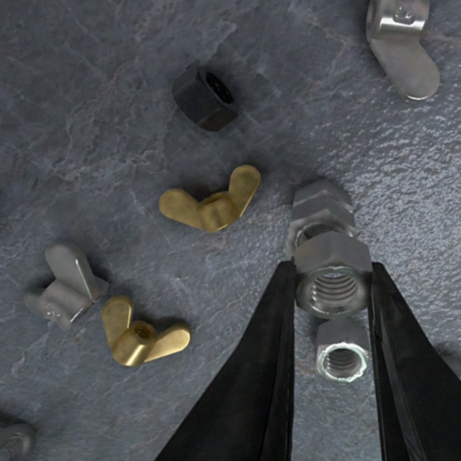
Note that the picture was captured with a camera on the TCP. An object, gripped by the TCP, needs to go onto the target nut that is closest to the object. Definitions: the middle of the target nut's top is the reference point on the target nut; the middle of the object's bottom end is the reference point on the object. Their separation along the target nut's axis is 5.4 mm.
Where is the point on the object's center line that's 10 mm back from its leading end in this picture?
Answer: [333, 285]
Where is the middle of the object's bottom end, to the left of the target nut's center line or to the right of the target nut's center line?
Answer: right
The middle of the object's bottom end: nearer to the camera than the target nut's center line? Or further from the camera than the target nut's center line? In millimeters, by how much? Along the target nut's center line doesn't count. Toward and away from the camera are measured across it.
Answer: further, 1.8 mm
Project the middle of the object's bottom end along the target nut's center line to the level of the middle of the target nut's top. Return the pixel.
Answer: [332, 249]
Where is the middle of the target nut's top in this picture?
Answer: [320, 245]
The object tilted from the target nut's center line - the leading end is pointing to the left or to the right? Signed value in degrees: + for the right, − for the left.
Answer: 0
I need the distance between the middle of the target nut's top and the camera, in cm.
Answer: 11.6 cm
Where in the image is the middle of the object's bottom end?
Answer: [332, 259]
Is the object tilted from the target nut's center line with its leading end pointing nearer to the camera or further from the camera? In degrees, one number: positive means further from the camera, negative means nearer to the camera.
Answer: -10
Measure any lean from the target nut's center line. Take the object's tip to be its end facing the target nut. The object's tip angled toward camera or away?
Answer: toward
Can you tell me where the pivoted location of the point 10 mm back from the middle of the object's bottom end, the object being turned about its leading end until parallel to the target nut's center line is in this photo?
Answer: [333, 280]
